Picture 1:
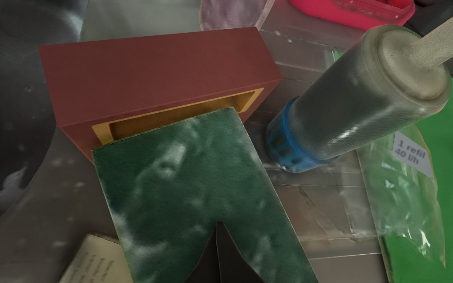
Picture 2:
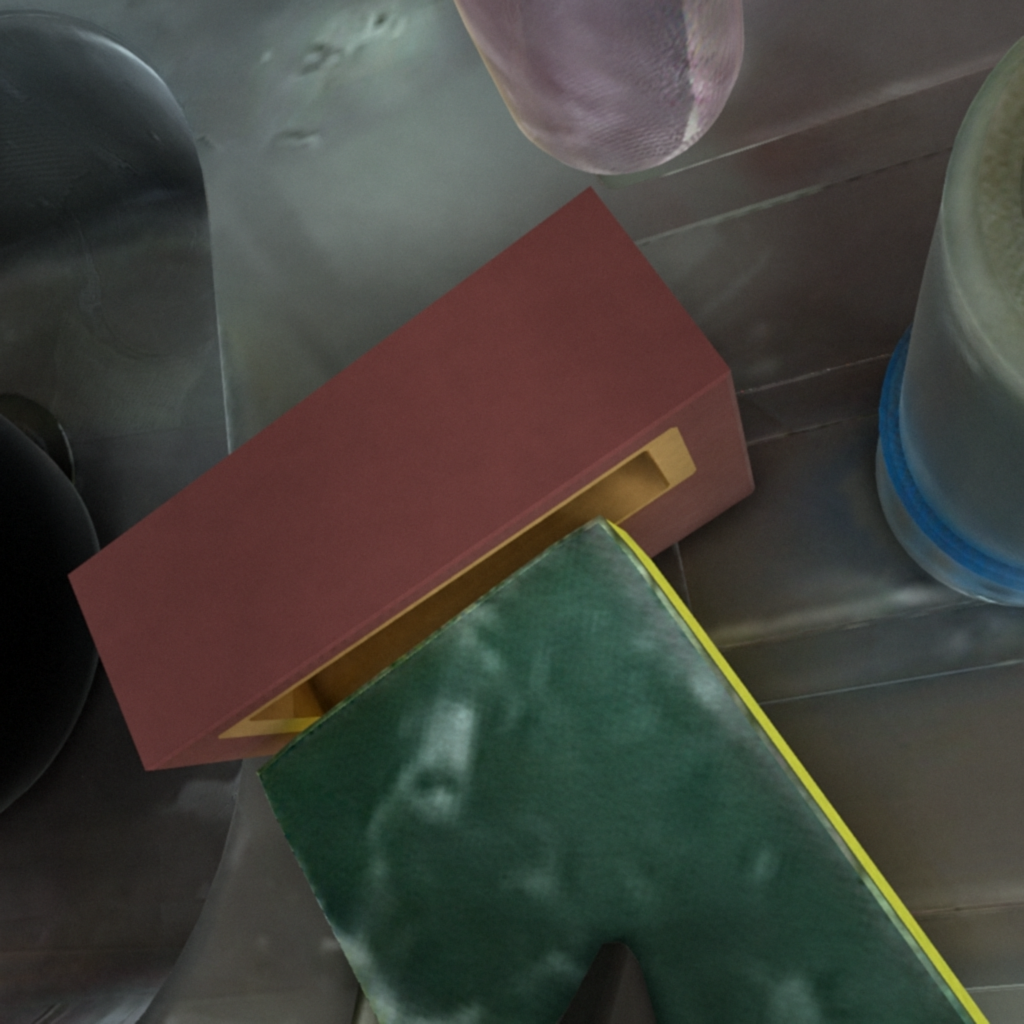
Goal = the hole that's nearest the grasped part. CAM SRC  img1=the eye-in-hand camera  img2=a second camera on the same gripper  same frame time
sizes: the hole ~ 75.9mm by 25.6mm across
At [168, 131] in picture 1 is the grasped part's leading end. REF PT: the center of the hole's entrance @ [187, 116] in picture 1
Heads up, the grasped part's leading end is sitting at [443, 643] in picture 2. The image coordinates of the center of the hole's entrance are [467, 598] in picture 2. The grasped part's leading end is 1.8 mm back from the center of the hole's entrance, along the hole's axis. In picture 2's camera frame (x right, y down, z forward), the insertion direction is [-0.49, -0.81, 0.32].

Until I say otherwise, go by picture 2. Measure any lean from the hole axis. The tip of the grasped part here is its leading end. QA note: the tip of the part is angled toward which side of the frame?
Left

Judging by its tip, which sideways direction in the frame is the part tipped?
Left
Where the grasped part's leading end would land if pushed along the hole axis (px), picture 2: [438, 634]
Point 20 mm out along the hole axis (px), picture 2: [527, 704]

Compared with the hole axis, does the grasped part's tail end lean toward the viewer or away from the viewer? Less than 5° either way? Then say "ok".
ok
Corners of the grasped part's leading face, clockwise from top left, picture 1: [89, 146], [233, 103], [221, 120], [101, 159]
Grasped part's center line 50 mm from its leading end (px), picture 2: [604, 906]
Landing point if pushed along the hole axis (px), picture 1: [167, 128]
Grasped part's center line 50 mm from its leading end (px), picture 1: [204, 218]
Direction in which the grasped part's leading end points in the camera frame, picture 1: [-0.41, -0.90, 0.18]
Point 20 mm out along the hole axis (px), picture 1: [200, 150]

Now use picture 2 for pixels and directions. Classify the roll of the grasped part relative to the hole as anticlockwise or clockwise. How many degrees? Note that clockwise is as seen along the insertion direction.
Anticlockwise, 2°

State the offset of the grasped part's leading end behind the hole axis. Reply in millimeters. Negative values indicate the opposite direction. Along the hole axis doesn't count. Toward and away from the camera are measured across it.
11.5

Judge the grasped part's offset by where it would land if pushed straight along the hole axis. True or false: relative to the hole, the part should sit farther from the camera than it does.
False
